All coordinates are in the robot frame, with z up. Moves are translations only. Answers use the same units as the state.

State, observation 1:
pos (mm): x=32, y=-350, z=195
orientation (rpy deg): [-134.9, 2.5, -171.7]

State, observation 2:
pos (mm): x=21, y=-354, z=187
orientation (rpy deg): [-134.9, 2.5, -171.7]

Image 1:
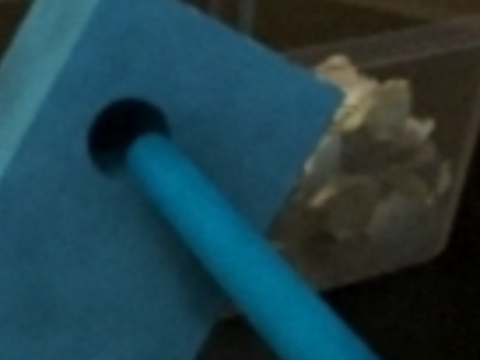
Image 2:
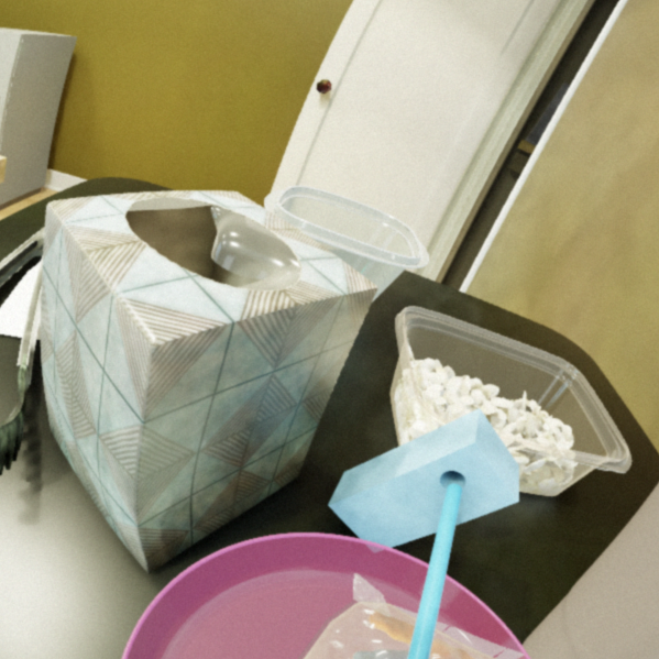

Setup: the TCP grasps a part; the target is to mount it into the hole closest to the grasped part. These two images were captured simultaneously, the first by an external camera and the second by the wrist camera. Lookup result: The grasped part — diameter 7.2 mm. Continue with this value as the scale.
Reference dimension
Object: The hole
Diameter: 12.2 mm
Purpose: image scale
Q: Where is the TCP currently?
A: x=21, y=-354, z=187
